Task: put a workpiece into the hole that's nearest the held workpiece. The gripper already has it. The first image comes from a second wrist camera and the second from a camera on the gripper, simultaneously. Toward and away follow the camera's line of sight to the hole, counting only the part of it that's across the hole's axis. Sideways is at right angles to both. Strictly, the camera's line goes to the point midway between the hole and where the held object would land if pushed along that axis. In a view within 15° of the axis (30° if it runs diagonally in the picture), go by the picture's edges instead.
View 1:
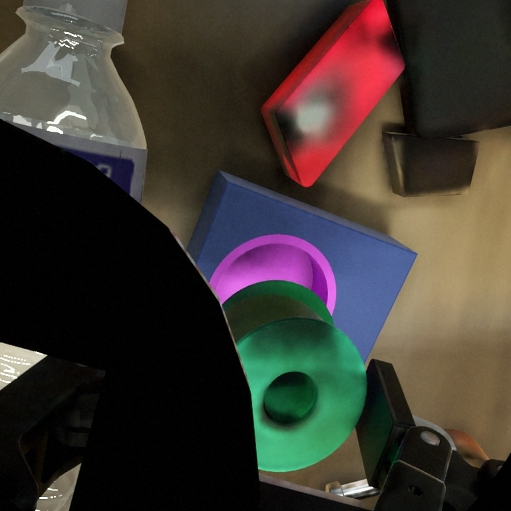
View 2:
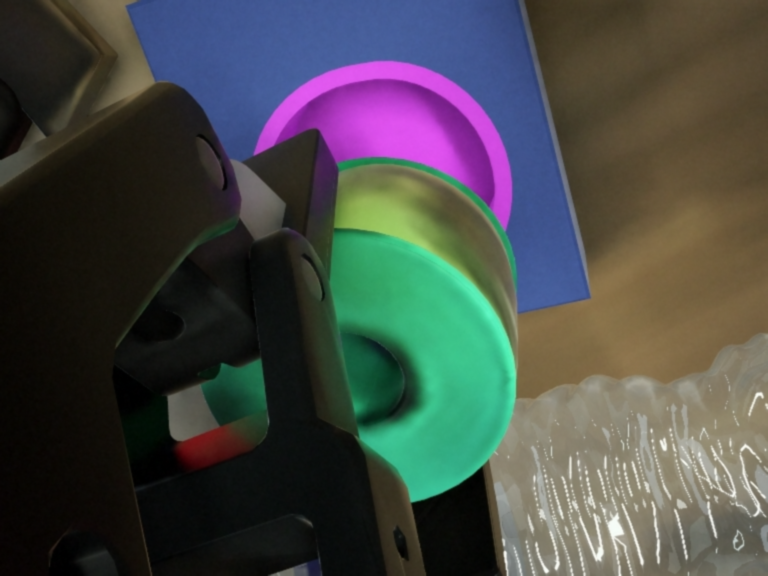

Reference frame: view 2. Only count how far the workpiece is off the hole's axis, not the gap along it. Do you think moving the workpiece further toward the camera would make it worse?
No
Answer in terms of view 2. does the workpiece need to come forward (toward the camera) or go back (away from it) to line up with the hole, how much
forward, 2.2 mm
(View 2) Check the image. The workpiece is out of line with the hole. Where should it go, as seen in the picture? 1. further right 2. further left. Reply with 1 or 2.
2
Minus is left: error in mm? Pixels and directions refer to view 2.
8.5 mm
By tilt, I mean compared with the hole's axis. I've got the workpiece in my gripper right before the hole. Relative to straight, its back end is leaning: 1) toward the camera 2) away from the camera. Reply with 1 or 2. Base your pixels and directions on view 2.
2
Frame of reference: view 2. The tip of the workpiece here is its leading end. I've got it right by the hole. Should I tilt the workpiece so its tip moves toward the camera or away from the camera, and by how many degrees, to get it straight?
Tip away from the camera, 2.2°
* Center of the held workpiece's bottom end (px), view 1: (270, 345)
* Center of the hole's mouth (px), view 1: (271, 302)
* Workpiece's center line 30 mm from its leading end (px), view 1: (288, 386)
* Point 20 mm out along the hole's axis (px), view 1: (282, 321)
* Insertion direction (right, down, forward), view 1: [-0.20, -0.29, 0.94]
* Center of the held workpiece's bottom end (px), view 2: (382, 280)
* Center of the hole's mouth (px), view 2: (378, 192)
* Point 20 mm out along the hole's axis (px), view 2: (361, 221)
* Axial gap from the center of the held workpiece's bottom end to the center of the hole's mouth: 36.3 mm
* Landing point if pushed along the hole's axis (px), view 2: (408, 217)
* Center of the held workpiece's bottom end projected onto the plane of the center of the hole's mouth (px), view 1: (250, 307)
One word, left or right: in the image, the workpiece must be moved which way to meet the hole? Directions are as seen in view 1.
right
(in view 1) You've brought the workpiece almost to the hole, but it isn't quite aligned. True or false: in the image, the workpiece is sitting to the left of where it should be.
True
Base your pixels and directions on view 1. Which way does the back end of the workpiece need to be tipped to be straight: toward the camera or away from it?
The back end needs to be tipped away from the camera.
